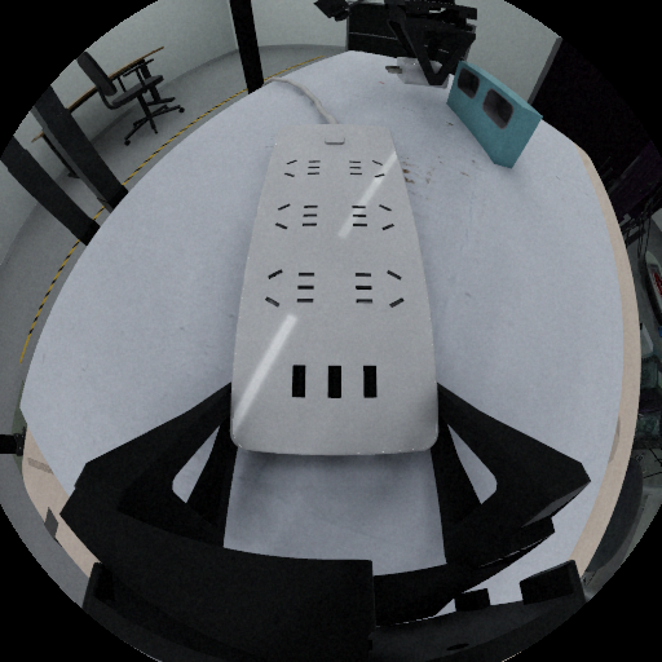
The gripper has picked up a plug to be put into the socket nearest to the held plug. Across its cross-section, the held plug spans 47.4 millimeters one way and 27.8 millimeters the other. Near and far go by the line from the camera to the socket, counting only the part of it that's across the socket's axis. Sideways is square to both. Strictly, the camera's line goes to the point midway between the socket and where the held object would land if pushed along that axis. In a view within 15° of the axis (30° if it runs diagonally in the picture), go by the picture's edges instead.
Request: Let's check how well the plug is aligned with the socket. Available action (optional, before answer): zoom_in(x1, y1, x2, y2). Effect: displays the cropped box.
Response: zoom_in(370, 10, 520, 160)
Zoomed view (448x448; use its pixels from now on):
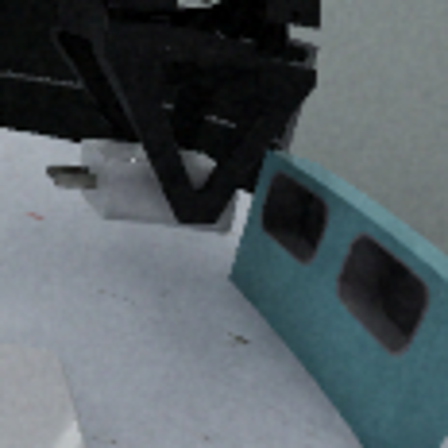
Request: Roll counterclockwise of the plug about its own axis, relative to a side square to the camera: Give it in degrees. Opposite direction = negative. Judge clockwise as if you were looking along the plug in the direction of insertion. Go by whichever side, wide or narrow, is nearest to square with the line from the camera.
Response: -14
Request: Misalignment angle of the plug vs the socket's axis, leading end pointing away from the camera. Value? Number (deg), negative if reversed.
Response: -3
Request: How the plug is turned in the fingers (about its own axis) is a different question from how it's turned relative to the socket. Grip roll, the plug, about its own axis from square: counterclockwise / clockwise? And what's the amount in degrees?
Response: 0°
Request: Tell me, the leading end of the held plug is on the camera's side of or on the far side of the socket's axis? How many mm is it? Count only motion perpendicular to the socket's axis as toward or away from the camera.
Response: Can't tell exactly from this view: somewhere between 4.0 mm to the camera's side and 10.0 mm to the far side. A closer look or another angle would help.
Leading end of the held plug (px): [216, 193]
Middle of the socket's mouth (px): [292, 216]
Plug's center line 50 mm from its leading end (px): [88, 177]
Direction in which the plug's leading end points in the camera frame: [1.00, -0.05, -0.07]
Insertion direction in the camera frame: [1.00, -0.05, 0.01]
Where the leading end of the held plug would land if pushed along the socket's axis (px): [286, 211]
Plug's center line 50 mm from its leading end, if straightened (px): [90, 169]
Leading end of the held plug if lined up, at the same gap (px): [221, 197]
